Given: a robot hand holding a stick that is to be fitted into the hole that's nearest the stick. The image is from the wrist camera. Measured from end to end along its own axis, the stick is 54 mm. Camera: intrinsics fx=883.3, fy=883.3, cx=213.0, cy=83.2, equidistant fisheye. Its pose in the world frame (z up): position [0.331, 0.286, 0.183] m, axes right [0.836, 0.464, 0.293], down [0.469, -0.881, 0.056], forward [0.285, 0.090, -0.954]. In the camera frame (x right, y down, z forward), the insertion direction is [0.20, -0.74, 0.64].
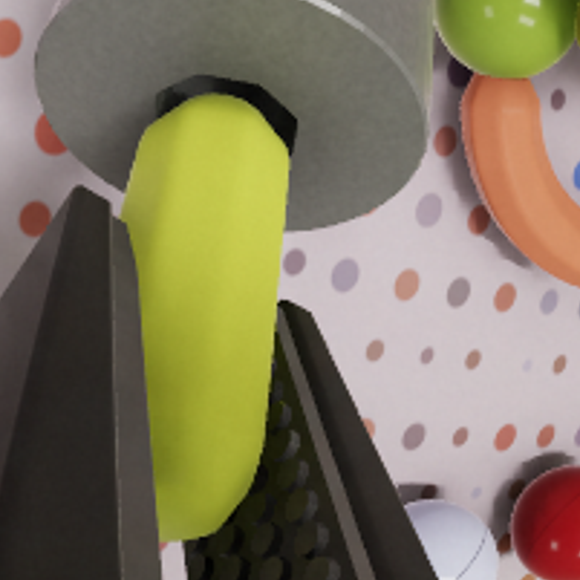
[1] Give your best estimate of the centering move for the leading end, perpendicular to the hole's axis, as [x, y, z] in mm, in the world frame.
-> [1.1, -0.7, -1.0]
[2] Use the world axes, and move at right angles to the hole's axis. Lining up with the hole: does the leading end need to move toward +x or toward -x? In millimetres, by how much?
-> +x, 1.1 mm
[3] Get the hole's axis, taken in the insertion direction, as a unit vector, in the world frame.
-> [0.00, 0.81, -0.59]
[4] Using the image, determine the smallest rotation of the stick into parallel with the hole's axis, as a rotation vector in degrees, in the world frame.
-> [13, 2, 2]
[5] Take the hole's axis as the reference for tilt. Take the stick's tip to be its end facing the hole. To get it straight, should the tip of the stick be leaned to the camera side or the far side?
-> Lean it 13° to the camera side.
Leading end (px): (219, 130)
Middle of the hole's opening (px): (224, 125)
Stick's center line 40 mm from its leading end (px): (171, 393)
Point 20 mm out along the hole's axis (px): (192, 256)
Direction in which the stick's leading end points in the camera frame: [0.12, -0.59, 0.80]
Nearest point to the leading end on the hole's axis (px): (221, 138)
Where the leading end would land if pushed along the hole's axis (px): (222, 117)
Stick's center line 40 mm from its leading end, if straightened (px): (144, 426)
